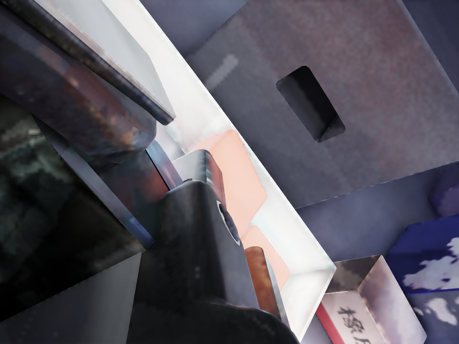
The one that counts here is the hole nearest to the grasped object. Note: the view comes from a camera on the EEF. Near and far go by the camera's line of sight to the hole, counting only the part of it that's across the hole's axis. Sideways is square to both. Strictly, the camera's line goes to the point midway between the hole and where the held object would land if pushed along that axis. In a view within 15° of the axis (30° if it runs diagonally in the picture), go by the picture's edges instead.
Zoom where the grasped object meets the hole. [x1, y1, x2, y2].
[160, 0, 400, 240]
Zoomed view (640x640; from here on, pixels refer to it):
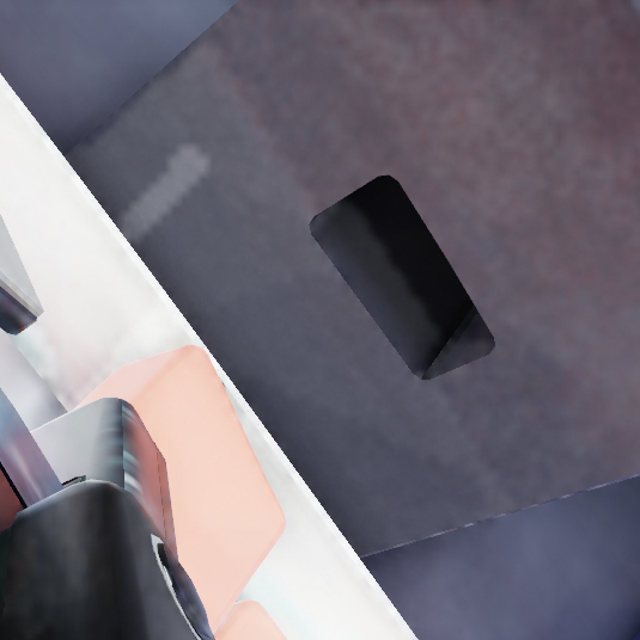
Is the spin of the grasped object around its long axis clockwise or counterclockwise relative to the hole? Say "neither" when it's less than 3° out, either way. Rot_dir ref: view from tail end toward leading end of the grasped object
clockwise
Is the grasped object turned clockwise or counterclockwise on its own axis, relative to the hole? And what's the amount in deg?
clockwise, 11°
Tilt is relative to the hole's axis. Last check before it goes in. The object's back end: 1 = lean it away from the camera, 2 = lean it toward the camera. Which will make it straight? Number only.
1
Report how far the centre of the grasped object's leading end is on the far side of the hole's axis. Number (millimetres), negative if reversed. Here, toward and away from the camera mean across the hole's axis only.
7.4
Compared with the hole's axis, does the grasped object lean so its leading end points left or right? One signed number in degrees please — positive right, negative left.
-1
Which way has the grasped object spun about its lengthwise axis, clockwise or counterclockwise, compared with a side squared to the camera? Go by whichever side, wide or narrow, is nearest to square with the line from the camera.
clockwise
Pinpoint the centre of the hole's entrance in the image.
(405, 282)
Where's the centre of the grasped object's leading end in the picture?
(210, 442)
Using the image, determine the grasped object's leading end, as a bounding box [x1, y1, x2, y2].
[124, 338, 289, 533]
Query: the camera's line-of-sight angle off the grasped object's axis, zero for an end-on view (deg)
44°
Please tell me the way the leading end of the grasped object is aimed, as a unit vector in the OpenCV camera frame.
[0.46, -0.55, 0.70]
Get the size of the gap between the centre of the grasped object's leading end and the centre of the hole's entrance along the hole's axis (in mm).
30.9 mm
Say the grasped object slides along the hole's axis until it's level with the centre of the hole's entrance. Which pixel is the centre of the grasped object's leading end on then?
(339, 294)
